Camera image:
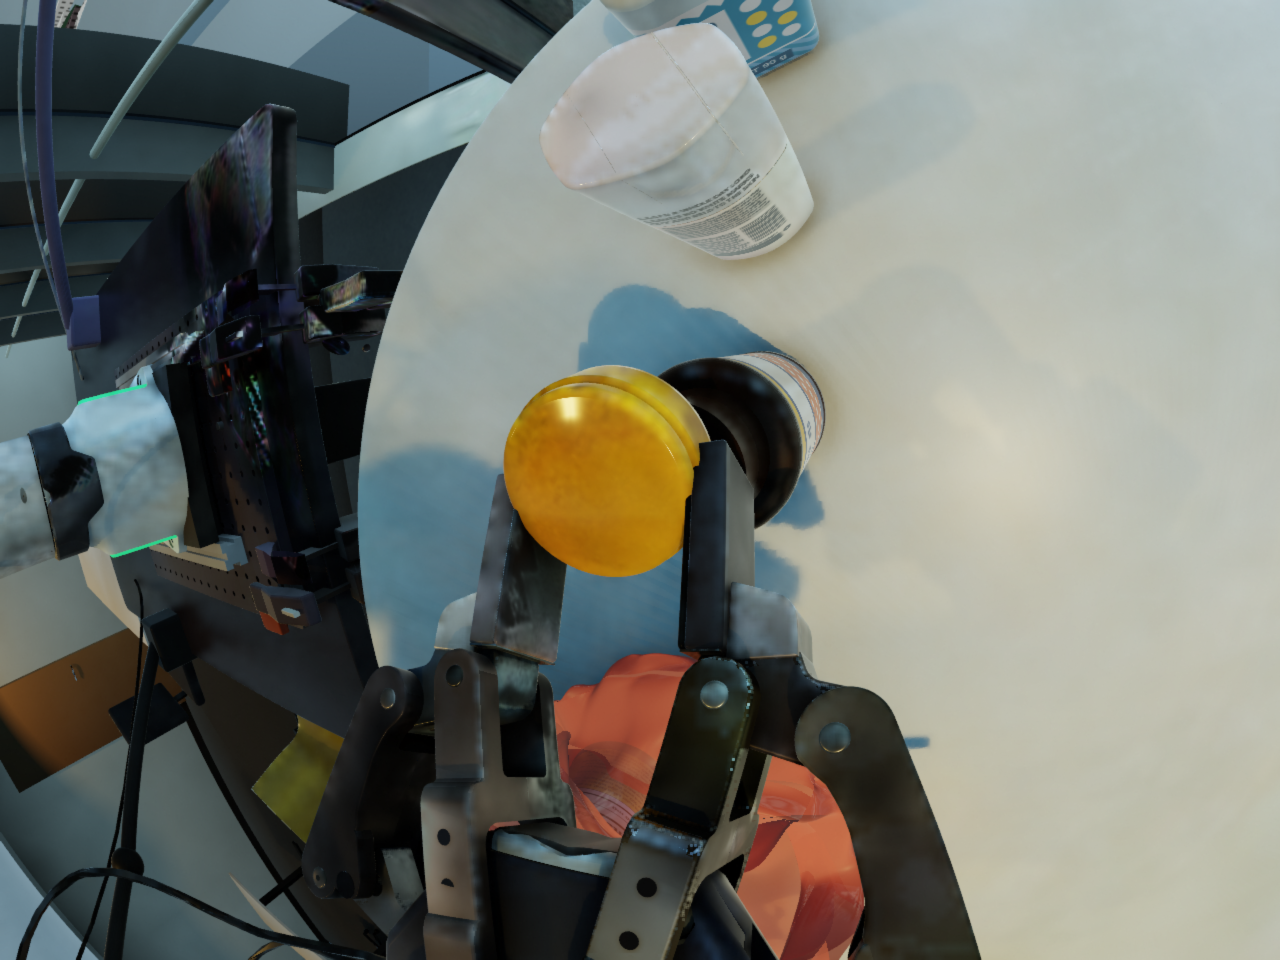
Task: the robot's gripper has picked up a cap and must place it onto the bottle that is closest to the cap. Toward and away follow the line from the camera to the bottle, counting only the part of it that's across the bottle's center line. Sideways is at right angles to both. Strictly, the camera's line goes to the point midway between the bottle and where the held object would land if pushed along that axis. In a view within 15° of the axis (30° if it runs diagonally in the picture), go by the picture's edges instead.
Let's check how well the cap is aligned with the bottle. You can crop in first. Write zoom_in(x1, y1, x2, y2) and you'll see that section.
zoom_in(460, 270, 830, 640)
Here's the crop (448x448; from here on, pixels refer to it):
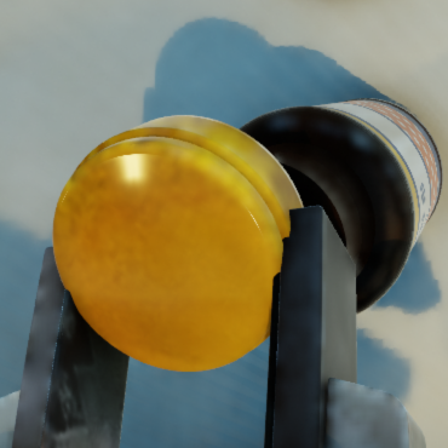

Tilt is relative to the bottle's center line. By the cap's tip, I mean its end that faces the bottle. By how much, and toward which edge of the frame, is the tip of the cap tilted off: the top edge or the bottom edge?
10° toward the top edge

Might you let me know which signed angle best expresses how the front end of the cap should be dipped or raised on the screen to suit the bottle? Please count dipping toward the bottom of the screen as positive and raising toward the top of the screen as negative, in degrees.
+10°

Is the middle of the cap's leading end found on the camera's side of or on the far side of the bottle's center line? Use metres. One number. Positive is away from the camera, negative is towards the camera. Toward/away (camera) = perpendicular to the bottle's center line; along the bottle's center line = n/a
+0.0054

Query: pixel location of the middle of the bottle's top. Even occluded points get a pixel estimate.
[260, 247]

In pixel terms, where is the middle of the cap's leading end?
[194, 230]

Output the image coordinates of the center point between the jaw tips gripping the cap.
[199, 249]

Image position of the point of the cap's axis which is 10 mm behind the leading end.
[170, 253]

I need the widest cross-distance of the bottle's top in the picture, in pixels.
177

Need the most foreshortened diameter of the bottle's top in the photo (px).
161

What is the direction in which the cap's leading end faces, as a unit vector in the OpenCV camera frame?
[0.35, -0.40, 0.85]

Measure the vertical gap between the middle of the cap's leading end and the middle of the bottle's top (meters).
0.0082

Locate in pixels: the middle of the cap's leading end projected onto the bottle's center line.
[243, 258]

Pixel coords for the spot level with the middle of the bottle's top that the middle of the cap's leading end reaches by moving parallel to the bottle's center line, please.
[213, 220]
